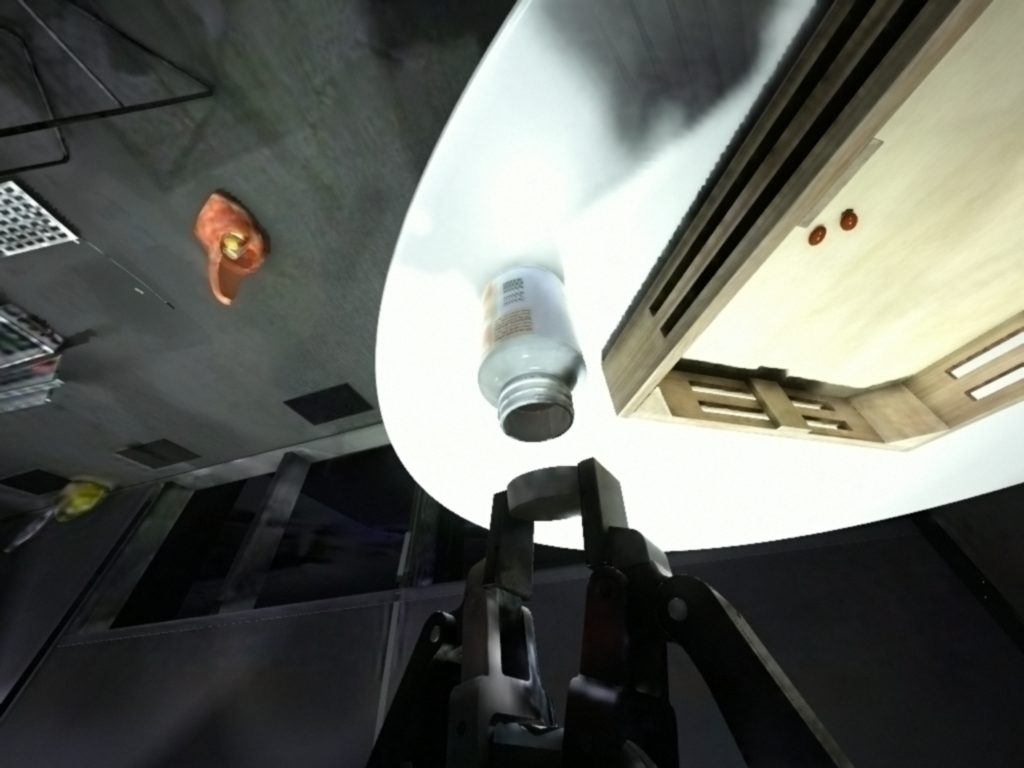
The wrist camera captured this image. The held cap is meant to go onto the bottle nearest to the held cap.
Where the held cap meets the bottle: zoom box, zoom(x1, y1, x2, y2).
zoom(450, 370, 640, 560)
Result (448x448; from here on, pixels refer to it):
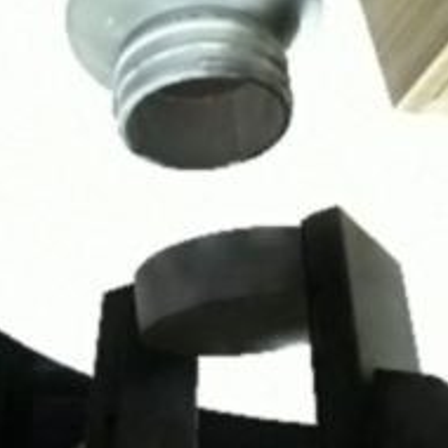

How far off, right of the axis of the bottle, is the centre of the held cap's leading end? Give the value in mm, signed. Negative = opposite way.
4.3

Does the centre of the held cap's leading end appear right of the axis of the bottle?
Yes

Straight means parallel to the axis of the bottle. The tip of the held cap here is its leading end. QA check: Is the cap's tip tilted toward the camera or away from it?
The tip is tilted 6° toward the camera.

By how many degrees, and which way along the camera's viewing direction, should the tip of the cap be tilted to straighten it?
6° away from the camera

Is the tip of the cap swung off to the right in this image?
No.

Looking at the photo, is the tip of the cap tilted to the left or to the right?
To the left.

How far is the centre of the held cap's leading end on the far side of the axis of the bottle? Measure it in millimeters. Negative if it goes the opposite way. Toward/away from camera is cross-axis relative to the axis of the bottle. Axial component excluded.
6.6

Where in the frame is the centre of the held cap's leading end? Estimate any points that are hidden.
(244, 267)

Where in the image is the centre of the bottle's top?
(204, 125)

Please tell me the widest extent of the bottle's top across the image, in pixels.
176

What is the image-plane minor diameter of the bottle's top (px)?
99

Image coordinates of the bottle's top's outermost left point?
(117, 135)

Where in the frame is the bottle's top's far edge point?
(210, 171)

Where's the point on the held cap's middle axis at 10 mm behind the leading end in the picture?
(253, 324)

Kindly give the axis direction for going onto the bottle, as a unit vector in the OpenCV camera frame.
[-0.04, -0.75, 0.66]

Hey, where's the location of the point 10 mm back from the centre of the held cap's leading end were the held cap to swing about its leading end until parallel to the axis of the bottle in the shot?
(251, 322)

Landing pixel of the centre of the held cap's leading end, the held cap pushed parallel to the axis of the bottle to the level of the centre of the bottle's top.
(228, 141)
